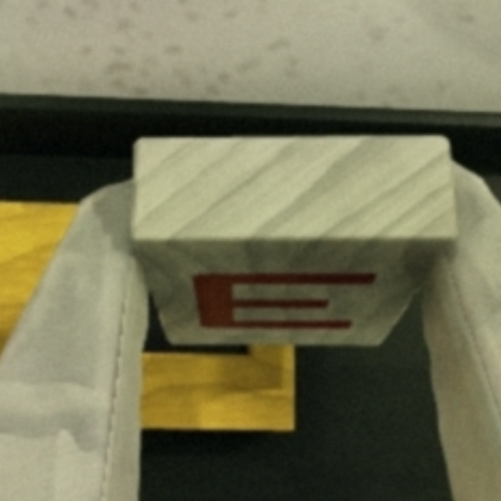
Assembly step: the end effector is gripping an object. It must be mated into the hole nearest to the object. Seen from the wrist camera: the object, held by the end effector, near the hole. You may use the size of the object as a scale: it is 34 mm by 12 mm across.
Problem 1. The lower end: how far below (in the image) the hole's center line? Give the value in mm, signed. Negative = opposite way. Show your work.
Lower end at (273, 308), hole at (151, 314)
Gap along the axis ≈ 20.6 mm
Pushed straight in, it lands at (255, 318)
Its miss has a component of 3.2 px down in the image
Scale that way ≈ 5.55 px/mm
Offset = 3.2 / 5.55 = 0.6 mm
Final answer: 0.6

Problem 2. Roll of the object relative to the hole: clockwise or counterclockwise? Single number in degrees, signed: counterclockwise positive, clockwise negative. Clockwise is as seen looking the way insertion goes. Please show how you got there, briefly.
Across its lower end, its midline runs from (168, 308) to (380, 308)
Matched to the hole, that would run from (168, 308) to (380, 309)
So it's rolled about 0°
Final answer: 0

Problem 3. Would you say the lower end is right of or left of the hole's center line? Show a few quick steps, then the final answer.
Lower end at (273, 308), hole at (151, 314)
Gap along the axis ≈ 20.6 mm
Pushed straight in, it lands at (255, 318)
Its miss has a component of 104.7 px right
Scale that way ≈ 5.5 px/mm
Offset = 104.7 / 5.5 = 19.0 mm
Final answer: right

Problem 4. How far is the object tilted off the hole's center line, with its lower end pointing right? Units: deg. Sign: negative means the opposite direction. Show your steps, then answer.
Lower end at (273, 308)
50 mm back along its center line: (289, 204)
If it were straight, that would be at (345, 270)
The difference has a component of 53.3 px left
At about 8.94 px/mm, that's 53.3 / 8.94 = 6.0 mm
Its tail end leans asin(6.0 / 50) = 7° that way, so its lower end points right
Final answer: 7

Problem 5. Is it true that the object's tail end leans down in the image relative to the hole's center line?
no

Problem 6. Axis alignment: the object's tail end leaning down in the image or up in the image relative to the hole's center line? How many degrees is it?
8° up

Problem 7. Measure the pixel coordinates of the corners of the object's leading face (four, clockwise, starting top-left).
(169, 272), (378, 272), (382, 346), (167, 345)

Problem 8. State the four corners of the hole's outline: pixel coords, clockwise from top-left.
(51, 272), (251, 277), (250, 356), (48, 352)

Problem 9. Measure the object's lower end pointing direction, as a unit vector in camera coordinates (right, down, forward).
[0.05, 0.35, 0.94]

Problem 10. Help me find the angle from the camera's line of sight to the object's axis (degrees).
13

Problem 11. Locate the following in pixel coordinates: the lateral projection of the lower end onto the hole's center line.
(155, 304)
